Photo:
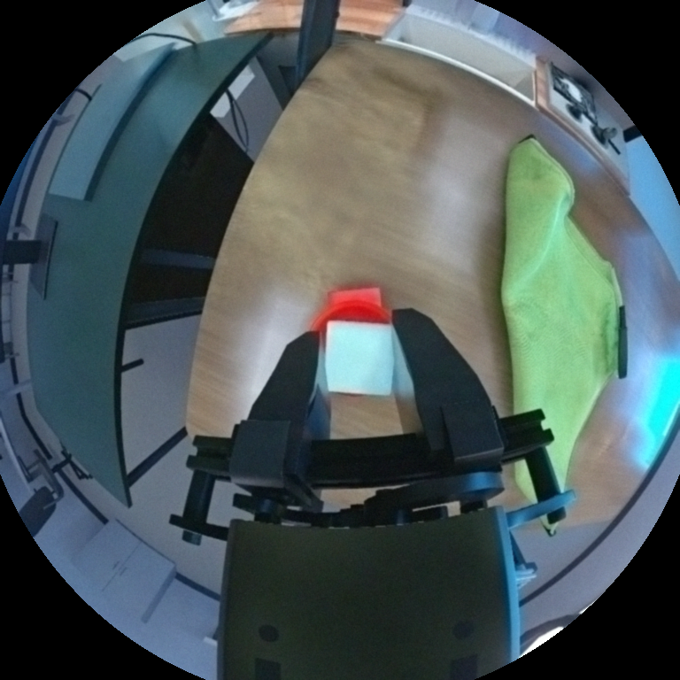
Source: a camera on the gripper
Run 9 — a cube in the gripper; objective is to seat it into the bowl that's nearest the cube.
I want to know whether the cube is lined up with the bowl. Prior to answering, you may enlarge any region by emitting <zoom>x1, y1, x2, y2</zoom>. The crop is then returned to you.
<zoom>260, 250, 450, 440</zoom>
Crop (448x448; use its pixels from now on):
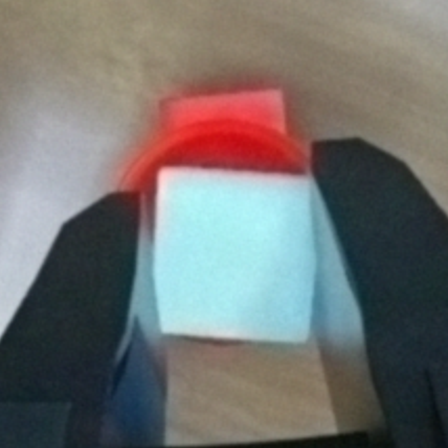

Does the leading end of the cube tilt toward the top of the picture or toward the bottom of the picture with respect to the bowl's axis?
Down

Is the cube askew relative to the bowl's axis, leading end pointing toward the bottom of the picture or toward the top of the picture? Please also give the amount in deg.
Down, 7°

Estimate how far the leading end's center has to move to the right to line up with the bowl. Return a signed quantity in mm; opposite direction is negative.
-2.3

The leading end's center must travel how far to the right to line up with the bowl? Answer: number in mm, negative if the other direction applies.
-2.3

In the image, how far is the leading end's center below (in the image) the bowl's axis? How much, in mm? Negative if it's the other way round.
-3.1

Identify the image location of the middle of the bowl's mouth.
(224, 238)

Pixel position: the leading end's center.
(236, 238)

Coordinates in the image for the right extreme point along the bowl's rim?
(330, 239)

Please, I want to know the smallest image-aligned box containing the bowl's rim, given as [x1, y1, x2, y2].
[119, 132, 330, 335]

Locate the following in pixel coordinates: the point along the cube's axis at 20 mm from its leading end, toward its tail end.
(235, 255)

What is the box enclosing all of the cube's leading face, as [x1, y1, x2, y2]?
[167, 166, 306, 308]

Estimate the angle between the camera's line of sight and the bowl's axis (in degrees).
14°

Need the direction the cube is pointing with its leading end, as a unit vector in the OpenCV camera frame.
[0.08, -0.08, 0.99]

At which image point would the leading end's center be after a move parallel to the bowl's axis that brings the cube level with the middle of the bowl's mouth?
(236, 223)

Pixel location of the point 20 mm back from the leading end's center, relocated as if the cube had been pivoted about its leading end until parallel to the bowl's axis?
(235, 271)

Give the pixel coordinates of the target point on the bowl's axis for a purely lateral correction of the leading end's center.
(222, 254)
